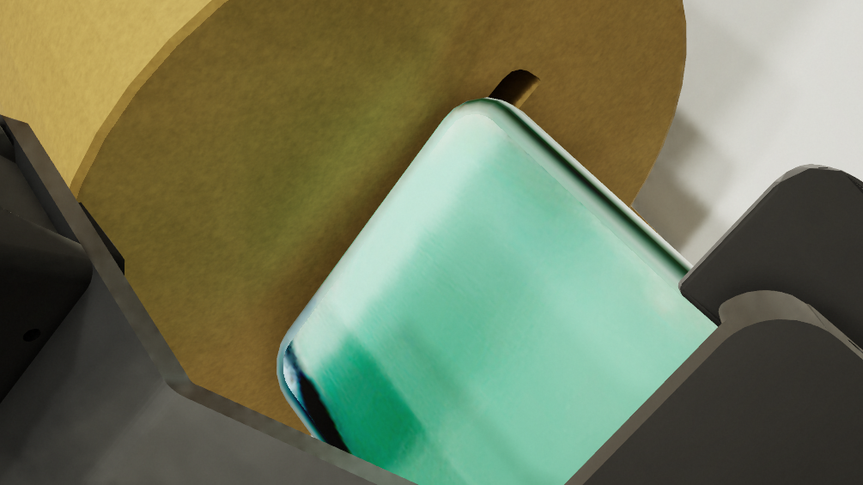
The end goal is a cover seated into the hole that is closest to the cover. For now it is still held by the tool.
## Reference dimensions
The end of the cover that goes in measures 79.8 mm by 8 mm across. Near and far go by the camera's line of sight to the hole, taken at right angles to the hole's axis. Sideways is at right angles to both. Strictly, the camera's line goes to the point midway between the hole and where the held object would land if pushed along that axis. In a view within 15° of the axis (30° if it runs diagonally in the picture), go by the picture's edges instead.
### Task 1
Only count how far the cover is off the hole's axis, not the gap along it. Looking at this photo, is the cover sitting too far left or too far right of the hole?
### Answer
It's sitting too far left.
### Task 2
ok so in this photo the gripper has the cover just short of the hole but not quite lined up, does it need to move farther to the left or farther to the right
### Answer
farther to the right
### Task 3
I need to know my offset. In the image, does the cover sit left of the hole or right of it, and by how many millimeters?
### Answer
Left of it, 9.0 mm
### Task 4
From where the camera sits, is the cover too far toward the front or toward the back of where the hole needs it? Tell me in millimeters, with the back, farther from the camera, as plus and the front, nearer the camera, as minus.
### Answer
-11.4 mm
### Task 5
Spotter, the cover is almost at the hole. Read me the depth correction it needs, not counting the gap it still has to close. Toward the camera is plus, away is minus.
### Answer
-11.4 mm
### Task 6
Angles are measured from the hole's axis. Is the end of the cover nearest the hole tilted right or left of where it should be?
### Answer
left
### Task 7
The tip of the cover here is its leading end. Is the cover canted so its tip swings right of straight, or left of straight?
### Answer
Left
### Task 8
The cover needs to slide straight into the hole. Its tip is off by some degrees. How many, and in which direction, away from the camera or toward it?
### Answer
5 degrees, toward the camera.
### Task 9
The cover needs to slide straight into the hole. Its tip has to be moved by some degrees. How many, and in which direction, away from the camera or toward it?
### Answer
5 degrees, away from the camera.
